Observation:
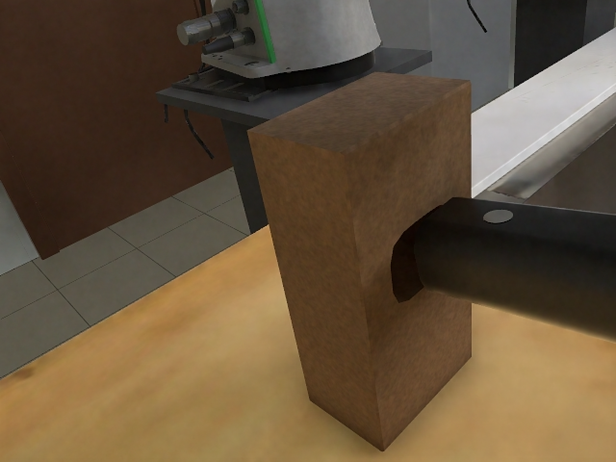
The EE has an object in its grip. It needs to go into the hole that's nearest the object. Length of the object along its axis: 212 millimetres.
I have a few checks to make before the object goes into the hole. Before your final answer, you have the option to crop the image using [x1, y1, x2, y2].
[320, 130, 590, 400]
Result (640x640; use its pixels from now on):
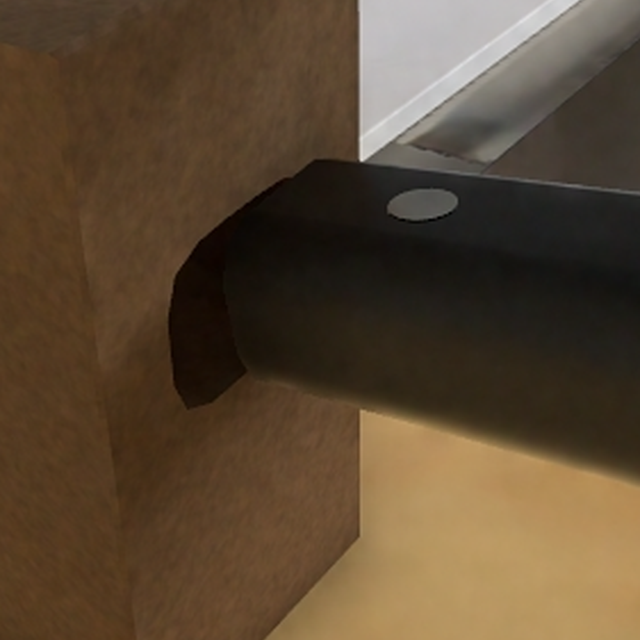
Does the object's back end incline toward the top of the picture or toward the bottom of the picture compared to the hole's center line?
up
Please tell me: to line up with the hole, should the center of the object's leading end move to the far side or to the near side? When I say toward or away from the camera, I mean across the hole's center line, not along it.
near side
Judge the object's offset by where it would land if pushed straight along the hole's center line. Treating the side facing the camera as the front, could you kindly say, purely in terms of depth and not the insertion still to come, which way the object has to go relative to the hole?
Toward the front
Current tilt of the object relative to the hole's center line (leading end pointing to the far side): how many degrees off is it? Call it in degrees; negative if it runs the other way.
6
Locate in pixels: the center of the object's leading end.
[290, 264]
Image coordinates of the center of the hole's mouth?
[247, 290]
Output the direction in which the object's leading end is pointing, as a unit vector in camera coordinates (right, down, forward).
[-0.65, -0.14, 0.75]
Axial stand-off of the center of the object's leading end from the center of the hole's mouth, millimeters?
2 mm
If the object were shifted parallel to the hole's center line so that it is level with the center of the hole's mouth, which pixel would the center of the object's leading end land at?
[279, 261]
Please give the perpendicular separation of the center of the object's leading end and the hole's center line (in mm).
6 mm
